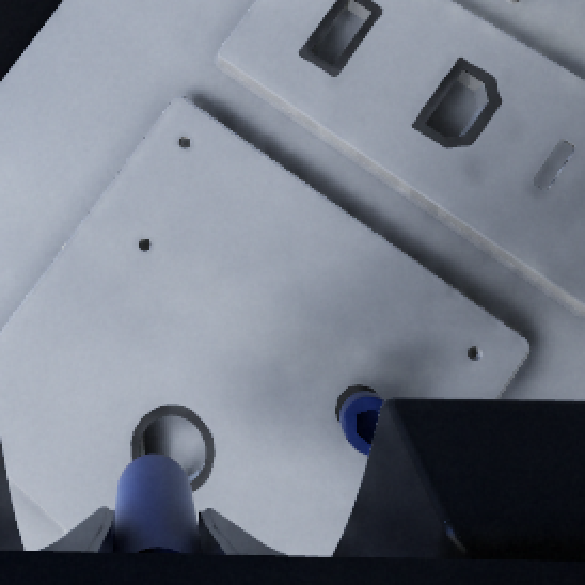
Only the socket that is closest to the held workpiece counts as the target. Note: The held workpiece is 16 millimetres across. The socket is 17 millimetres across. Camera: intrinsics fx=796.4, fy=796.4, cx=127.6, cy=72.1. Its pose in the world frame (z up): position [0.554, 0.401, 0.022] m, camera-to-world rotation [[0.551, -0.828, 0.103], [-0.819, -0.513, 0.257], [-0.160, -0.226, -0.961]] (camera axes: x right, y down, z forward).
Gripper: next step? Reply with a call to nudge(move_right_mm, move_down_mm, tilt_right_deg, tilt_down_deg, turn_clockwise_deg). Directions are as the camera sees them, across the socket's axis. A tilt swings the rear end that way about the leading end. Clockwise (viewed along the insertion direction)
nudge(0.1, -0.6, -8, -4, 0)

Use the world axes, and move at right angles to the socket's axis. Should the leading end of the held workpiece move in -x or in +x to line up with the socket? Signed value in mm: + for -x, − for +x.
-0.6

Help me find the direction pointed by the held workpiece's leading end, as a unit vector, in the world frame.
[-0.03, 0.15, -0.99]

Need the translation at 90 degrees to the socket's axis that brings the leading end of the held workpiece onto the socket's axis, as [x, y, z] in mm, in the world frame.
[0.6, 0.3, 0.0]

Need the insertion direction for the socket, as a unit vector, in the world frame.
[0.00, 0.00, -1.00]
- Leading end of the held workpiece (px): [154, 493]
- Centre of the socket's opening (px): [172, 451]
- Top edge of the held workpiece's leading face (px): [153, 453]
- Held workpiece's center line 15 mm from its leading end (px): [155, 520]
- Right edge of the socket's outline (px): [206, 452]
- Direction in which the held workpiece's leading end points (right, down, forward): [0.02, 0.17, 0.99]

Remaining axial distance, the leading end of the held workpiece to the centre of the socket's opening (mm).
Unclear when looking along the axis: probably 18 to 42 mm. A look from the side would help.
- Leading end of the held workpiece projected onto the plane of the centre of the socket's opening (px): [172, 453]
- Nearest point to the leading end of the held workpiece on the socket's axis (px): [154, 489]
